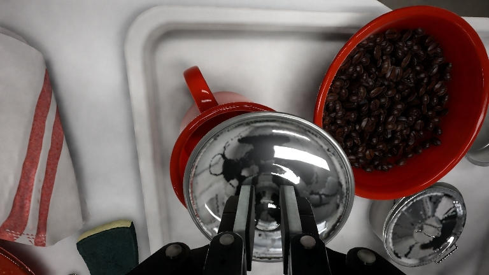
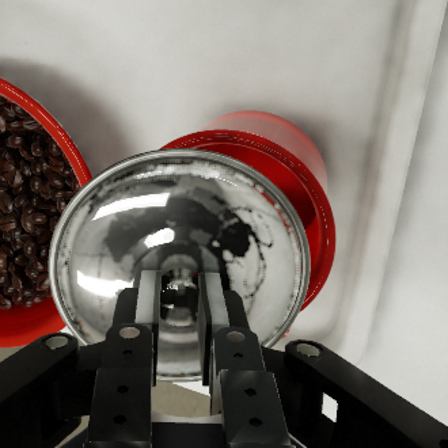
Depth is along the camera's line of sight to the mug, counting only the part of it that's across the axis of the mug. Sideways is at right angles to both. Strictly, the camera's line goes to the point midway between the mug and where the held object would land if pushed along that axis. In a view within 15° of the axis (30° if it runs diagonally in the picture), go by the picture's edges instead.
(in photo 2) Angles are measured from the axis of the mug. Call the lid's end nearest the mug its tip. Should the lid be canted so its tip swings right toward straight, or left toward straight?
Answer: Right
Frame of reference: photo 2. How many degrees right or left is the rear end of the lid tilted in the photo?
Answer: 15° right.
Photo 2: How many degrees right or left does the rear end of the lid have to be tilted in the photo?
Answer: 15° left.
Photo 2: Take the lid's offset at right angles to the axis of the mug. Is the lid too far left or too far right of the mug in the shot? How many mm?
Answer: Left, 8.4 mm
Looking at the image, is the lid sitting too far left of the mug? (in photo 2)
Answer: Yes
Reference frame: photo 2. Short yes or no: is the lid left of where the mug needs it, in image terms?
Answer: Yes
